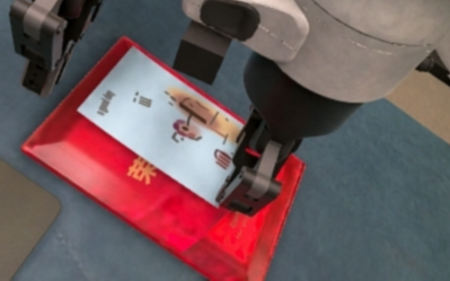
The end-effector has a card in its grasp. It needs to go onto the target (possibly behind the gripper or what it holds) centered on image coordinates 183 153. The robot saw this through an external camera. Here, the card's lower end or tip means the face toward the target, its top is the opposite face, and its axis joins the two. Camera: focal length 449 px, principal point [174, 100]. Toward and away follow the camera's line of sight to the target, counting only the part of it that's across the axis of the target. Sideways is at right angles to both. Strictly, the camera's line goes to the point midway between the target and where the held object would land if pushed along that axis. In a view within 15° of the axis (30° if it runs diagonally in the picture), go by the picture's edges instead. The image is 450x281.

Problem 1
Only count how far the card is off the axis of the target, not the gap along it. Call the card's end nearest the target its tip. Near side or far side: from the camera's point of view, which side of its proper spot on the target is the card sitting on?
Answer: Far side
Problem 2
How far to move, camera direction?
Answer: 12.9 mm toward the camera.
